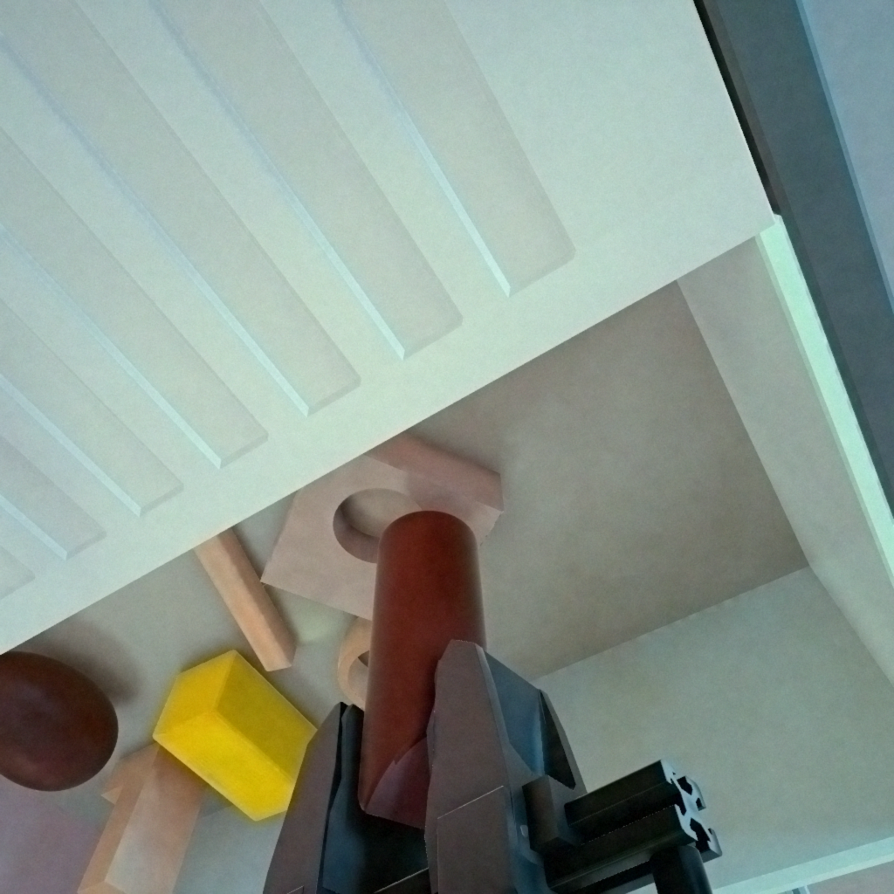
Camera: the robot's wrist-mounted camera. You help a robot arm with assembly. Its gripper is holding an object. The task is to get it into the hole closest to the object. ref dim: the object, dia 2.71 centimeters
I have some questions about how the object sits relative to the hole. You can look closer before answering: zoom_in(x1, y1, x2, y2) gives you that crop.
zoom_in(190, 400, 650, 860)
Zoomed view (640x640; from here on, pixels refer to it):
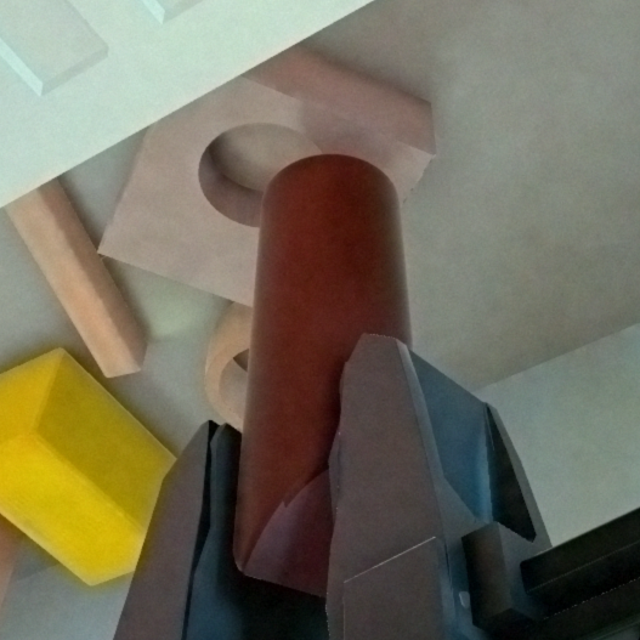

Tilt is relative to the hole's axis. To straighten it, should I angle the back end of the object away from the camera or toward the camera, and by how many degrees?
Toward the camera, 4 degrees

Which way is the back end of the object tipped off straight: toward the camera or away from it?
The back end is tipped away from the camera.

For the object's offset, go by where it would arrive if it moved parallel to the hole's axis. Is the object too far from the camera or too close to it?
Too close to the camera, by 8.8 mm.

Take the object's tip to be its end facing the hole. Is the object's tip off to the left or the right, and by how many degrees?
The left, 2°

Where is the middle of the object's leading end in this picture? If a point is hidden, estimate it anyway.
[330, 205]

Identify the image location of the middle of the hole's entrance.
[264, 177]

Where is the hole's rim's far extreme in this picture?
[260, 227]

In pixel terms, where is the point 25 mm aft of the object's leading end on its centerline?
[331, 303]

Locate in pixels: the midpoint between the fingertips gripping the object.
[320, 406]

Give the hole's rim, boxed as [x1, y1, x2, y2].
[198, 122, 329, 227]

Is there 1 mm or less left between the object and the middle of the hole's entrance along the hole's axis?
no

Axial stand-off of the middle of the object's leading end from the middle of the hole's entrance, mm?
18.7 mm

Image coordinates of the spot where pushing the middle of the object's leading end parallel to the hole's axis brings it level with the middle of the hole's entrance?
[333, 150]

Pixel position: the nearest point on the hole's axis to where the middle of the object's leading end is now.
[256, 233]

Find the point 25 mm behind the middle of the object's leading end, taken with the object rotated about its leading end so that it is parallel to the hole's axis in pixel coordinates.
[326, 296]

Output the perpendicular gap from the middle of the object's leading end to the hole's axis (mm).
16.7
